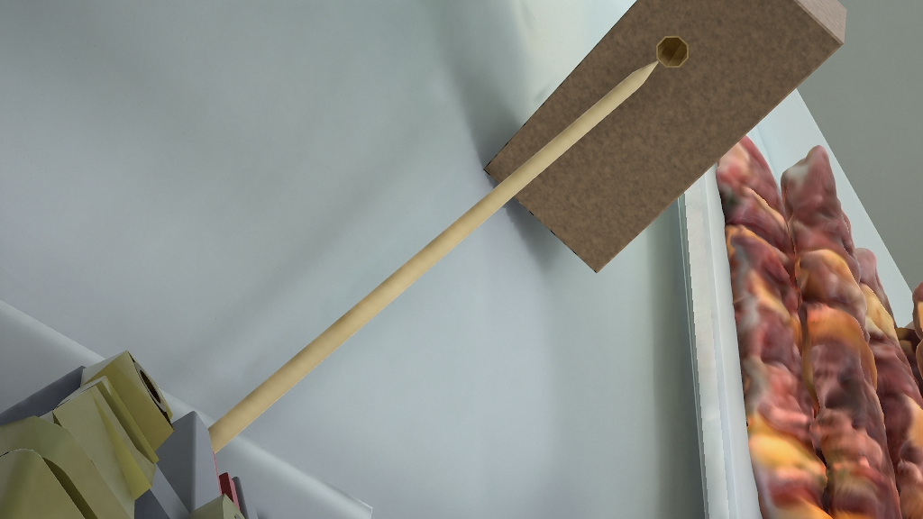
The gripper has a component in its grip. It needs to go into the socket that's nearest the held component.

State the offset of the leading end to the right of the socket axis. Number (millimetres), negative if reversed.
-2
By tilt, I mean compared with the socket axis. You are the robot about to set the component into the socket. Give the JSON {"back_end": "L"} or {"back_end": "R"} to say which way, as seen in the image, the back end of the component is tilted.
{"back_end": "L"}
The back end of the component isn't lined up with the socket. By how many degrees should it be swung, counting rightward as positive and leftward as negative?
+17°
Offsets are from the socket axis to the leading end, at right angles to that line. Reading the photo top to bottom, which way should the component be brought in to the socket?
Toward the bottom
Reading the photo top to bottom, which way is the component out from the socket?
Toward the top
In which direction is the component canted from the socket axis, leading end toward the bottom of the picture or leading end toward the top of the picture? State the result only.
Up
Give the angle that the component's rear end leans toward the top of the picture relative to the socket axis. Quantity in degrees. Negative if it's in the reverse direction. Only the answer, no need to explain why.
-11
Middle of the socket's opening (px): (672, 51)
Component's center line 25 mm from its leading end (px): (612, 100)
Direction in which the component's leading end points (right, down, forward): [0.58, -0.51, 0.63]
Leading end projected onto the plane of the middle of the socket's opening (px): (666, 48)
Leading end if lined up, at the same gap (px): (663, 65)
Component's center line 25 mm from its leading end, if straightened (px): (640, 86)
